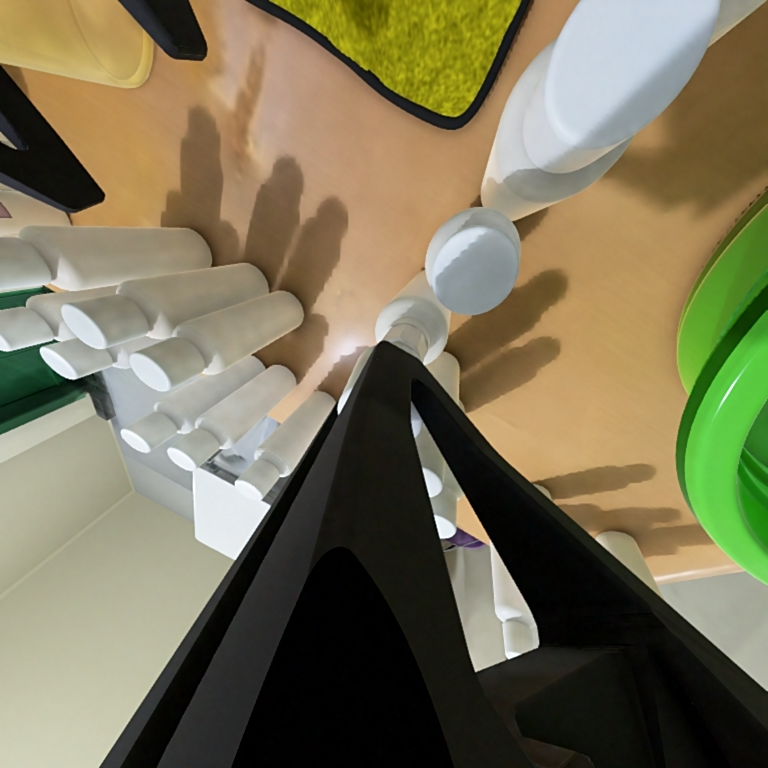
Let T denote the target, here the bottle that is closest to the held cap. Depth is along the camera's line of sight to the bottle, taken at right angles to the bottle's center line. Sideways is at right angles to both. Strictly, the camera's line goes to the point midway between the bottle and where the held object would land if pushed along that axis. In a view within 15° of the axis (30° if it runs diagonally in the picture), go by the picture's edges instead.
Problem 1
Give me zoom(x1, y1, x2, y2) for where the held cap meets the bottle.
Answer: zoom(340, 300, 450, 410)
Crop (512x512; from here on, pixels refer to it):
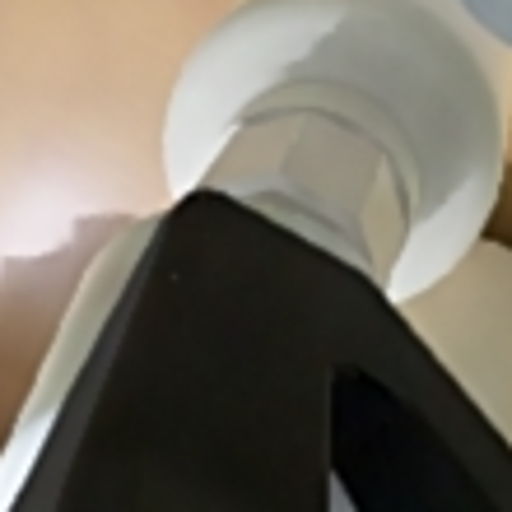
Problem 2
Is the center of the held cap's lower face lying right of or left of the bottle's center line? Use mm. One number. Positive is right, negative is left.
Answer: 0.1
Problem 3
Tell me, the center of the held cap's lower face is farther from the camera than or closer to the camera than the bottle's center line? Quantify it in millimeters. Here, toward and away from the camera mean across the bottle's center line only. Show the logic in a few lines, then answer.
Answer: Leading end at (234, 347), bottle at (266, 281)
Gap along the axis ≈ 12.5 mm
Pushed straight on, it lands at (270, 275)
Its miss has a component of 6.5 px closer to the camera
Scale that way ≈ 10.32 px/mm
Offset = 6.5 / 10.32 = 0.6 mm
So: 0.6 mm closer
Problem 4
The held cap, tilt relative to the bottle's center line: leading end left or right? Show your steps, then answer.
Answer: Leading end at (234, 347)
10 mm back along its center line: (214, 428)
If it were straight, that would be at (199, 418)
The difference has a component of 18.0 px right
At about 14.52 px/mm, that's 18.0 / 14.52 = 1.2 mm
Its back end leans asin(1.2 / 10) = 7° that way, so its leading end points left
So: Left
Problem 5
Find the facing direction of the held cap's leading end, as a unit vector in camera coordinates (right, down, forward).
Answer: [0.16, -0.59, 0.79]
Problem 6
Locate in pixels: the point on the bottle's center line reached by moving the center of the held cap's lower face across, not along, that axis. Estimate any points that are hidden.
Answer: (231, 353)
